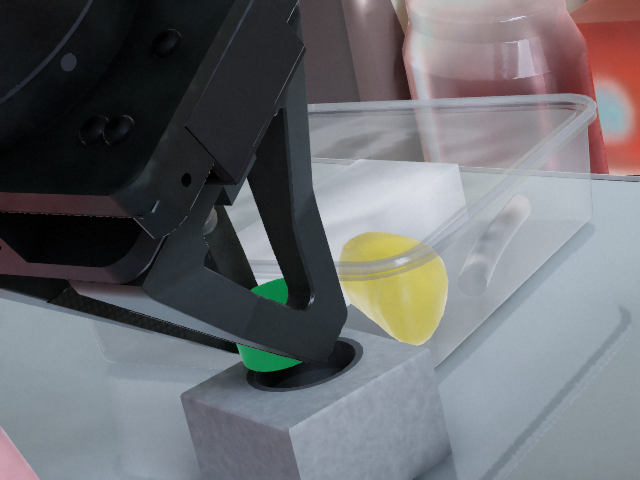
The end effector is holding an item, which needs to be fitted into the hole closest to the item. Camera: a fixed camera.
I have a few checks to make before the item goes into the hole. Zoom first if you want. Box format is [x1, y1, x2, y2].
[170, 260, 380, 470]
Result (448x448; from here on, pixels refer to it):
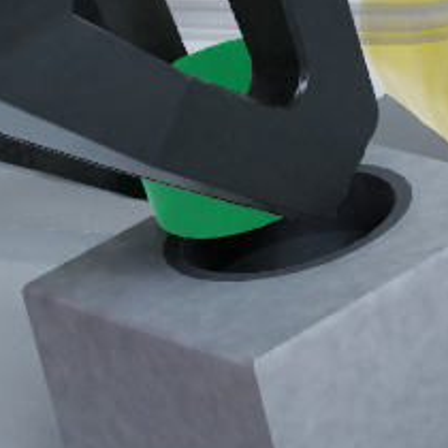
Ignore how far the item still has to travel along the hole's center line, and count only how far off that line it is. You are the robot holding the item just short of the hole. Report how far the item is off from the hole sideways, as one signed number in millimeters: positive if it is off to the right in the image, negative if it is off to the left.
-2.8 mm
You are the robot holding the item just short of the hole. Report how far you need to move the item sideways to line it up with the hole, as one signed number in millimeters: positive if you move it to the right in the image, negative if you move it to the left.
+2.8 mm
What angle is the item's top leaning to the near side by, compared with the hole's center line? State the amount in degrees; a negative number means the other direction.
4
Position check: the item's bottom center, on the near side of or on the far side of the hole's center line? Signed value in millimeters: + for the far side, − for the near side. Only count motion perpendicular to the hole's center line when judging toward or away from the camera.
3.6
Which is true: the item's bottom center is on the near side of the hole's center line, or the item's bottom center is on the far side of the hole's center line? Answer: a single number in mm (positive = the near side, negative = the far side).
-3.6
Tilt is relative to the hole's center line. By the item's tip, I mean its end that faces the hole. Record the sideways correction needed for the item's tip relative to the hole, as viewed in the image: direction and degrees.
Left, 5°
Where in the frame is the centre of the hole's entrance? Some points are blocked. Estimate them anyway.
[287, 220]
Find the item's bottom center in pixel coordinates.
[251, 183]
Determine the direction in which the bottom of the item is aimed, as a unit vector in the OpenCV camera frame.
[0.29, 0.87, 0.40]
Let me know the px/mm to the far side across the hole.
3.8
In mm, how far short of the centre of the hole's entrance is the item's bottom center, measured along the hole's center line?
3.7 mm
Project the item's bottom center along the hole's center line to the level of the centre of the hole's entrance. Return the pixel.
[258, 214]
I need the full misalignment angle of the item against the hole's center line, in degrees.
7°
